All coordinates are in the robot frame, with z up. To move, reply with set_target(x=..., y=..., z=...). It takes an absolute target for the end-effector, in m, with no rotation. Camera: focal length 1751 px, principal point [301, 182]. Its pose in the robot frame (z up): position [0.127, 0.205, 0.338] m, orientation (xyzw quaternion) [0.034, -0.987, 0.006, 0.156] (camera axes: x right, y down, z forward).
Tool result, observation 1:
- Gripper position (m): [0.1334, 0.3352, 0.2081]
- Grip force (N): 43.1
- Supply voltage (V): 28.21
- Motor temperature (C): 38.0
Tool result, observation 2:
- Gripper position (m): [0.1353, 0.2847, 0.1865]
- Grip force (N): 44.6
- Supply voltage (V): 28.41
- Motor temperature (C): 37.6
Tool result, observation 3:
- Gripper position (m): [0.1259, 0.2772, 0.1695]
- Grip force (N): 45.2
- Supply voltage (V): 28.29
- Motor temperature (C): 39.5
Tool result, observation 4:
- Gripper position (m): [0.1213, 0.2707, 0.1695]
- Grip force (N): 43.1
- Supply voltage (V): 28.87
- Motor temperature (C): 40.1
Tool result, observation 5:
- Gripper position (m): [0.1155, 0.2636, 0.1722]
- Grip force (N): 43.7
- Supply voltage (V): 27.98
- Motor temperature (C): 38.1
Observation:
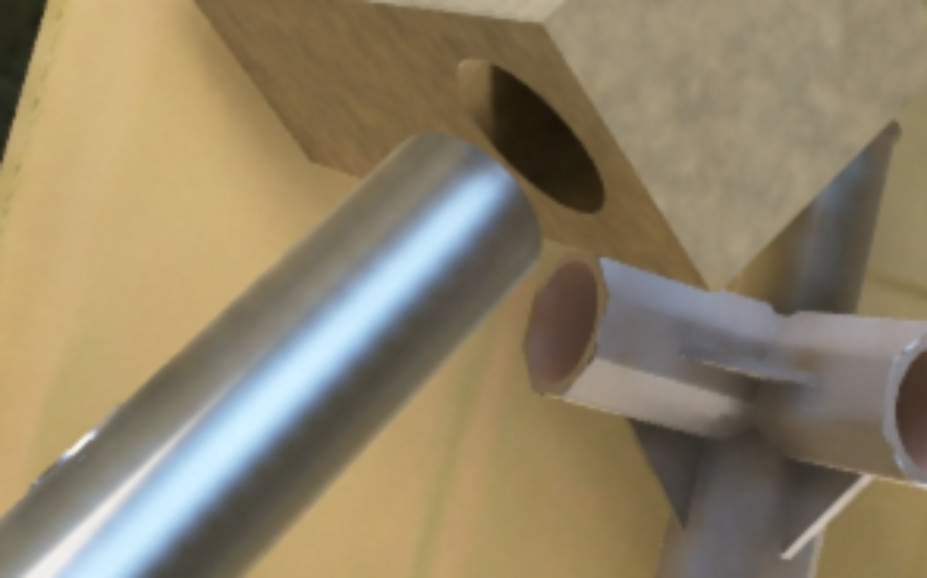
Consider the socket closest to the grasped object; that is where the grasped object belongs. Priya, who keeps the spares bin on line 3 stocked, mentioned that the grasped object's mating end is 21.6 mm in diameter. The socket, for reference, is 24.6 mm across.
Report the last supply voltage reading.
27.98 V
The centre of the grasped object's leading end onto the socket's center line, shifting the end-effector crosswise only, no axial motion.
set_target(x=0.1157, y=0.2634, z=0.1693)
